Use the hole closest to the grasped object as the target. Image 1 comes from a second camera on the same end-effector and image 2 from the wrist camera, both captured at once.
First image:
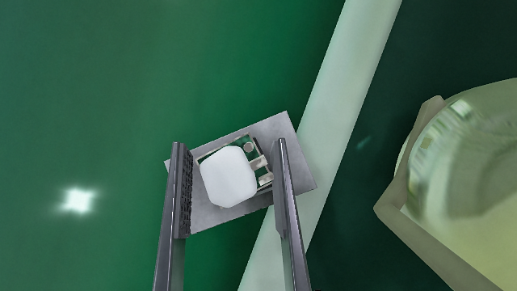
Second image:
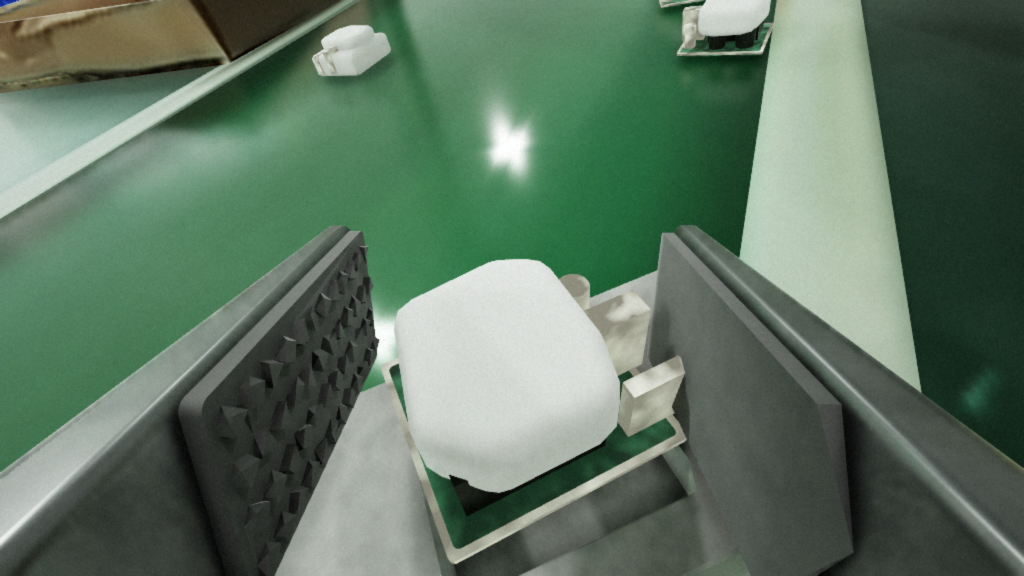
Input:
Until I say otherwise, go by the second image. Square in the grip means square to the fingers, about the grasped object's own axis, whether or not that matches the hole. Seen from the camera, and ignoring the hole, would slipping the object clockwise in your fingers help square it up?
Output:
Yes
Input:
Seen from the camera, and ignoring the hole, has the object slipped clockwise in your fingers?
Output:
No
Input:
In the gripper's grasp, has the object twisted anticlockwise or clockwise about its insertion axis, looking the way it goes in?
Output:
Anticlockwise
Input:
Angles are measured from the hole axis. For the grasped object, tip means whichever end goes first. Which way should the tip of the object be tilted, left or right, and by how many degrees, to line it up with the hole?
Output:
Right, 5.3 degrees
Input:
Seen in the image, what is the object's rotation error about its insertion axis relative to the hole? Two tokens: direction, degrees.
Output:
anticlockwise 5.0
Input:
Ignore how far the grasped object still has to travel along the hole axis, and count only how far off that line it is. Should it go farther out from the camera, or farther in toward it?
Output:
Farther in toward the camera, 2.9 mm.
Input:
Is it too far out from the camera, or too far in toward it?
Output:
Too far out from the camera, 2.9 mm.
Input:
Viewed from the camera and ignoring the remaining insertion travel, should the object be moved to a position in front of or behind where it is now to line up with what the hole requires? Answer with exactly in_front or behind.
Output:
in_front
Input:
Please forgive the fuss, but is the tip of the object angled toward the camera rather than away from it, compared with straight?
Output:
No
